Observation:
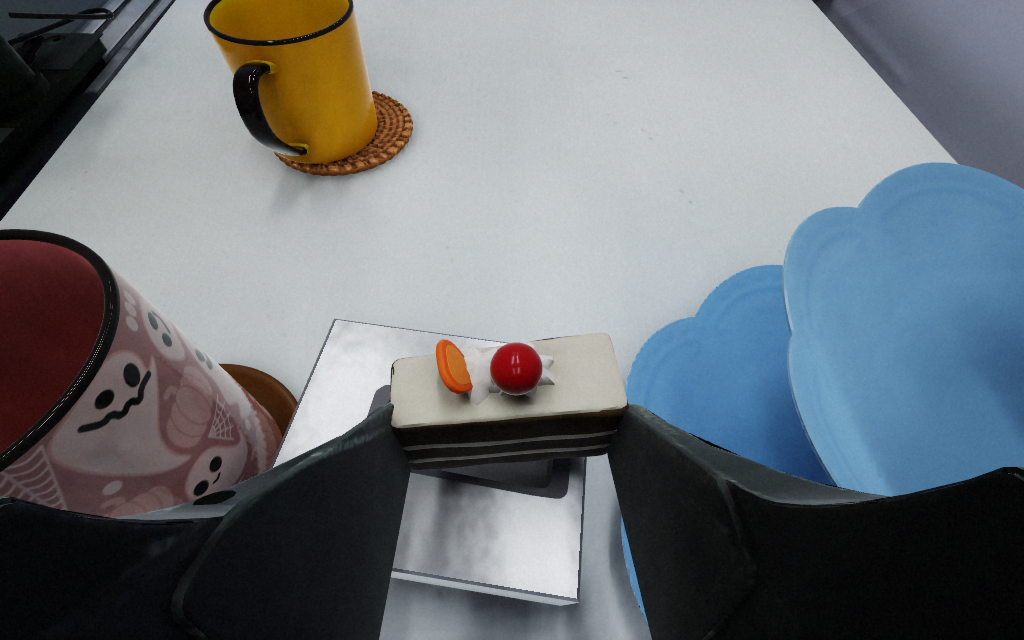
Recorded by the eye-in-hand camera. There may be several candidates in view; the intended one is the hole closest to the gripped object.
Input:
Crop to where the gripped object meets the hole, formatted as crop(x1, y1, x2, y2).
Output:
crop(270, 130, 780, 640)
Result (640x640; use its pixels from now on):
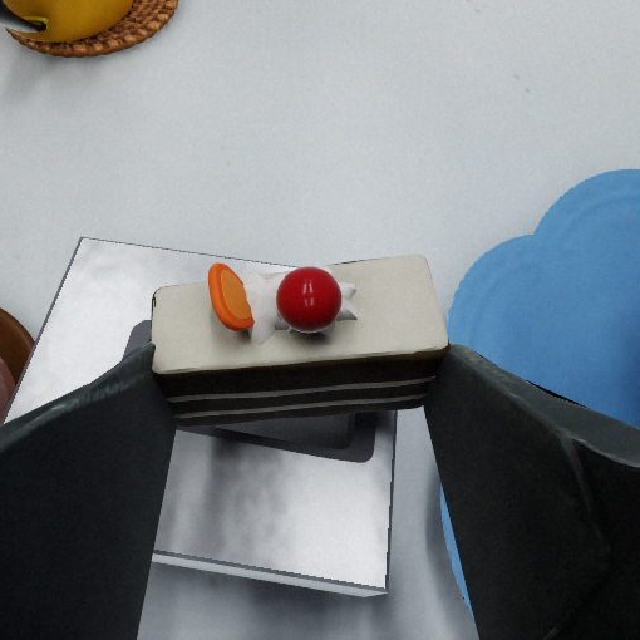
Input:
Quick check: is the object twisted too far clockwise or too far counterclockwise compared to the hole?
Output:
counterclockwise
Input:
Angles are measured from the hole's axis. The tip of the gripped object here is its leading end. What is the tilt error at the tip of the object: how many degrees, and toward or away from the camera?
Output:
3° toward the camera
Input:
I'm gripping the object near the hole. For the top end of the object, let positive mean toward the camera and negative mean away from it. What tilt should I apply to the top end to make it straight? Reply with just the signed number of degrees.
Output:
3
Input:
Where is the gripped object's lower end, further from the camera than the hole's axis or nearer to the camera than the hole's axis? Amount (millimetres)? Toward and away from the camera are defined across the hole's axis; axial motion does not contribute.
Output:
Nearer, 7 mm
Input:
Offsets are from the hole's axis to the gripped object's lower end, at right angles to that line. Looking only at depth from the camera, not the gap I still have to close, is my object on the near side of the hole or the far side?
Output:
It's on the near side.
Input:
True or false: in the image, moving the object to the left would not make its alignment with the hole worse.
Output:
True
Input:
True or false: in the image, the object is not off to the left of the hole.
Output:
True
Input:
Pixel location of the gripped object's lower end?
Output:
(296,374)
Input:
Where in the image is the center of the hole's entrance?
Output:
(247,384)
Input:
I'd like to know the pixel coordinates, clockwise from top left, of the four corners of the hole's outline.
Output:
(154,323), (361,353), (352,451), (125,416)
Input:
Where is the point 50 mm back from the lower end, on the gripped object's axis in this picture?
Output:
(296,276)
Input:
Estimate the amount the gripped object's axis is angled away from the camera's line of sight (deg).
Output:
22°
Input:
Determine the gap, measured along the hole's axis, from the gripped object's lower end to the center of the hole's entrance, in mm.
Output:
25 mm
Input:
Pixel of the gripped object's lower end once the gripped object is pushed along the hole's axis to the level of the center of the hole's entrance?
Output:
(295,401)
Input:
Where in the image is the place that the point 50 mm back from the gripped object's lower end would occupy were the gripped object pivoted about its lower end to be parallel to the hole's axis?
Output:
(301,286)
